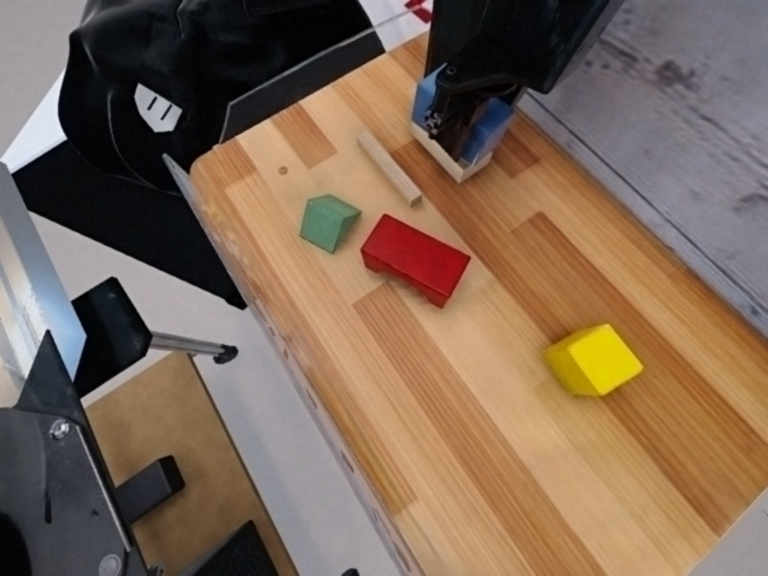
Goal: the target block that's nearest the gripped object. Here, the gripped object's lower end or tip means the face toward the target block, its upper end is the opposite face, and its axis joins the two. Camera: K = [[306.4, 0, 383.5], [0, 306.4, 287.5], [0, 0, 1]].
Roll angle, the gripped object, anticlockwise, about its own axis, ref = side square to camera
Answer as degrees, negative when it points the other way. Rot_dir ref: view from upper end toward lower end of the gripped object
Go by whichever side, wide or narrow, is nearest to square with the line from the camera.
-28
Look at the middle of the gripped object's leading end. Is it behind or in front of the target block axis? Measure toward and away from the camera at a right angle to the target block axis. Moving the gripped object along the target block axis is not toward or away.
in front
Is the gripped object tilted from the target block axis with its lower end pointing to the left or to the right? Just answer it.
left
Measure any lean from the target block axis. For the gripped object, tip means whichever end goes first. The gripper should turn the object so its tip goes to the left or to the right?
So the tip goes to the right.
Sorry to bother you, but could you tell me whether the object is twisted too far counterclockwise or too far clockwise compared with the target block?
Counterclockwise
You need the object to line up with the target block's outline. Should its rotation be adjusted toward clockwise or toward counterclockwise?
It should be adjusted toward clockwise.
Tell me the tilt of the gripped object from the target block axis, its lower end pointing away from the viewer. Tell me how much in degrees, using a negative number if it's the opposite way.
-5
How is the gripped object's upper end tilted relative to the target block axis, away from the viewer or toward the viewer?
away
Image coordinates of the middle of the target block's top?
[451, 133]
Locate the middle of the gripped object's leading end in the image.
[453, 132]
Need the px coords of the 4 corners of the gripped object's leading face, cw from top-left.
[409, 120], [436, 100], [499, 145], [472, 168]
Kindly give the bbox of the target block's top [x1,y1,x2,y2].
[410, 98, 494, 171]
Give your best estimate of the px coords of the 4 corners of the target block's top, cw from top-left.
[410, 116], [440, 98], [494, 150], [463, 171]
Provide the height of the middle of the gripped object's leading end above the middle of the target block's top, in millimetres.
3.2 mm
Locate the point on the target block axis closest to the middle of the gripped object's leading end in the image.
[452, 129]
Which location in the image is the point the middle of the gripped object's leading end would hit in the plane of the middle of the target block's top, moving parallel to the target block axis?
[452, 136]
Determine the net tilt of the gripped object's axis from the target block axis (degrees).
5°
